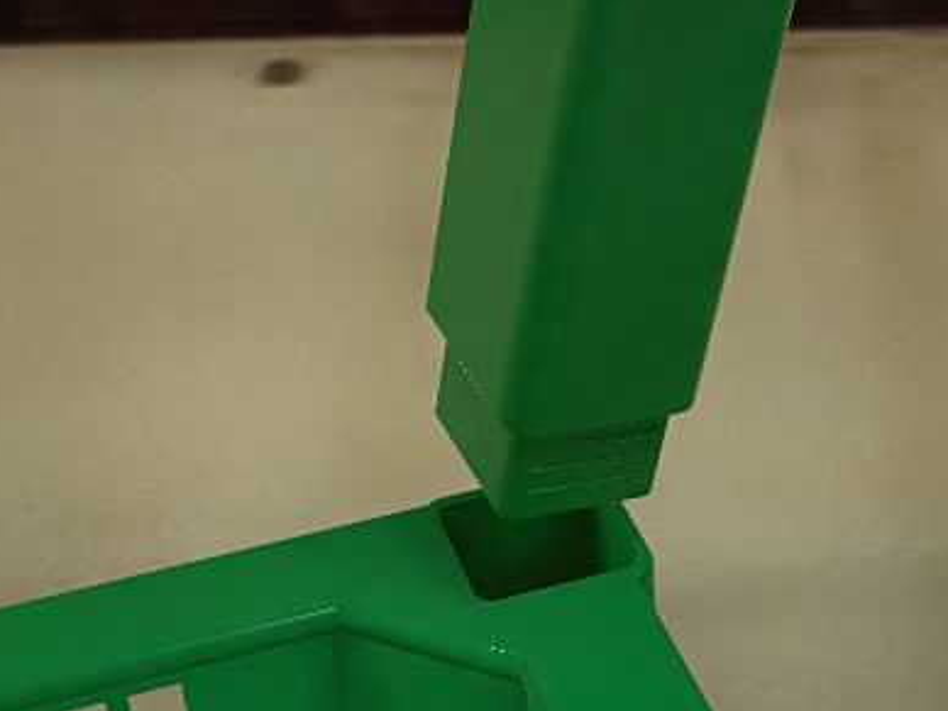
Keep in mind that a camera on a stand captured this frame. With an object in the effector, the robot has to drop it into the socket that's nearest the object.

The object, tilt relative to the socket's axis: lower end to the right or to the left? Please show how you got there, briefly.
Lower end at (545, 455)
30 mm back along its center line: (600, 181)
If it were straight, that would be at (520, 167)
The difference has a component of 78.0 px to the right
At about 11.89 px/mm, that's 78.0 / 11.89 = 6.6 mm
Its tail end leans asin(6.6 / 30) = 13° that way, so its lower end points to the left
So: left
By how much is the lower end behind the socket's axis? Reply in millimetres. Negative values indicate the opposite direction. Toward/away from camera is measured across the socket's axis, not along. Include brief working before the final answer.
Lower end at (545, 455), socket at (536, 534)
Gap along the axis ≈ 13.0 mm
Pushed straight in, it lands at (555, 566)
Its miss has a component of 33.2 px toward the viewer
Scale that way ≈ 6.42 px/mm
Offset = 33.2 / 6.42 = 5.2 mm
So: -5.2
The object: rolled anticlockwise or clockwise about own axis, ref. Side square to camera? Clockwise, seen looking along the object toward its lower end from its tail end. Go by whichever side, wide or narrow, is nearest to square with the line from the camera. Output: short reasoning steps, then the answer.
Across its lower end, its midline runs from (468, 468) to (620, 442)
Square to the camera, that would run from (461, 438) to (628, 472)
So it's rolled about 32° anticlockwise
So: anticlockwise
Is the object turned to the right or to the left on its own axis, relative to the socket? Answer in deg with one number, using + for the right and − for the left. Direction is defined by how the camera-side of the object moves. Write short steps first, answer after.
Across its lower end, its midline runs from (468, 468) to (620, 442)
Matched to the socket, that would run from (464, 461) to (624, 449)
So it's rolled about 7° to the right
So: +7
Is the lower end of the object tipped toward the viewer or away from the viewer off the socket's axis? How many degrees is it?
4 degrees away
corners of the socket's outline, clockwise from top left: (433, 506), (589, 469), (642, 562), (479, 603)
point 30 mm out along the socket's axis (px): (512, 268)
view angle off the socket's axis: 52 degrees
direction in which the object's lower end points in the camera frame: [-0.20, 0.72, 0.66]
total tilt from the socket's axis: 13 degrees
